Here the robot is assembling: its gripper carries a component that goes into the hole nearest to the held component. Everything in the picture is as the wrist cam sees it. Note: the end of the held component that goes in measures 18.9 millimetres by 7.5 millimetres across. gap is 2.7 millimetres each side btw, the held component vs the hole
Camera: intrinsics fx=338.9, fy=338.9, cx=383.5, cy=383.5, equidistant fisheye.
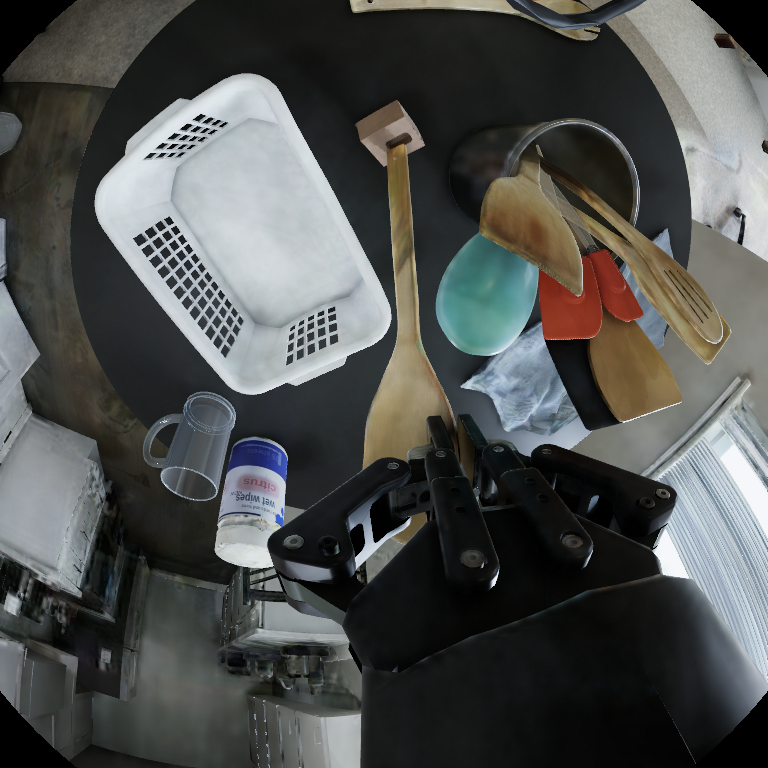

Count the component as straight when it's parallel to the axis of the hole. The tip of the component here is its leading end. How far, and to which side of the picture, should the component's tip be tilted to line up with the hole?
7.7° to the left
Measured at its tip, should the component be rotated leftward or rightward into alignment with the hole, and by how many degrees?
Leftward, 7.7°
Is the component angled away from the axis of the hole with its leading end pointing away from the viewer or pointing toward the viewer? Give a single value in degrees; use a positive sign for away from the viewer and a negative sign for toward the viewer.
2.8
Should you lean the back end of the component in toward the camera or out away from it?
away
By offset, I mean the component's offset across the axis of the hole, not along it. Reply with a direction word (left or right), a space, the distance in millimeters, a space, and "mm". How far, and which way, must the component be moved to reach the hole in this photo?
right 4.3 mm
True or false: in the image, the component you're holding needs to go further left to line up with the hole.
False
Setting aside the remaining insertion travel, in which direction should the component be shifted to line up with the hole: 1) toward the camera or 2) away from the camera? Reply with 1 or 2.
1
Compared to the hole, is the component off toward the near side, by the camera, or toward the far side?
Toward the far side, 5.8 mm.
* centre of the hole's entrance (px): (398, 141)
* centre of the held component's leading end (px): (396, 148)
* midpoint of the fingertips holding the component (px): (448, 433)
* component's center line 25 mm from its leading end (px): (397, 163)
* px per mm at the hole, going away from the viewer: 0.9
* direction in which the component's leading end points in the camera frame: [-0.01, -0.96, 0.29]
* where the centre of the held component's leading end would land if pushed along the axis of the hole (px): (396, 147)
